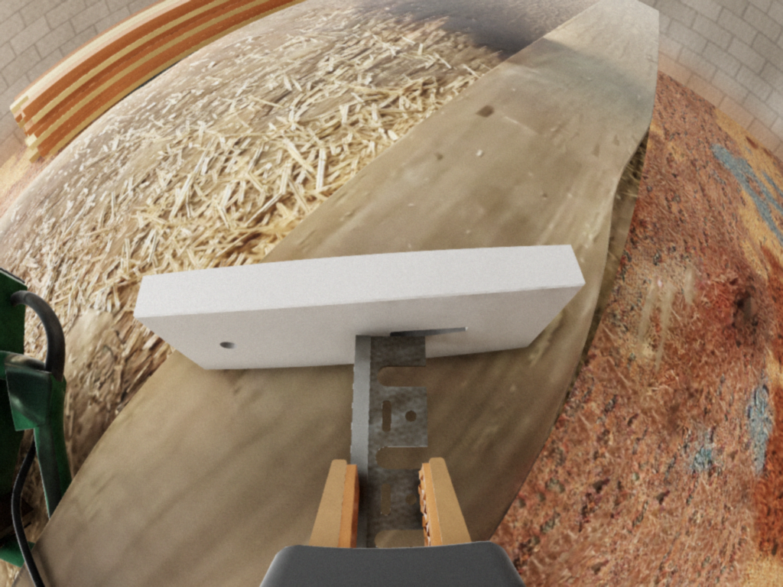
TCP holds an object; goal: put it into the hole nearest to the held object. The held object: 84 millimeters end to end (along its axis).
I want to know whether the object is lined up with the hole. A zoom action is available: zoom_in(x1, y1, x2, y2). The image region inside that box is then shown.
zoom_in(250, 270, 560, 580)
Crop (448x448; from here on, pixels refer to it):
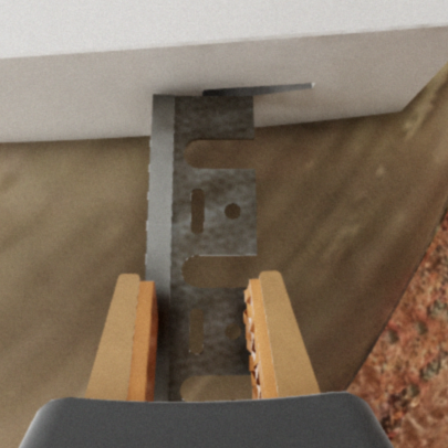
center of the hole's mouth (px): [258, 91]
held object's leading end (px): [202, 96]
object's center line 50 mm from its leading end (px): [200, 305]
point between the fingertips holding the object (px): [200, 299]
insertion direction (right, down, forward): [-0.09, -0.88, 0.48]
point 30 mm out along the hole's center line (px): [273, 205]
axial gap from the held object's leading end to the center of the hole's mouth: 2.6 mm
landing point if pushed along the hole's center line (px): [201, 87]
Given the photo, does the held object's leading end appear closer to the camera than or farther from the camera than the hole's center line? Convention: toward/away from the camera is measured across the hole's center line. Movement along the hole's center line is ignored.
closer
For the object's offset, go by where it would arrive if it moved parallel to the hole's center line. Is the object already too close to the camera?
Yes
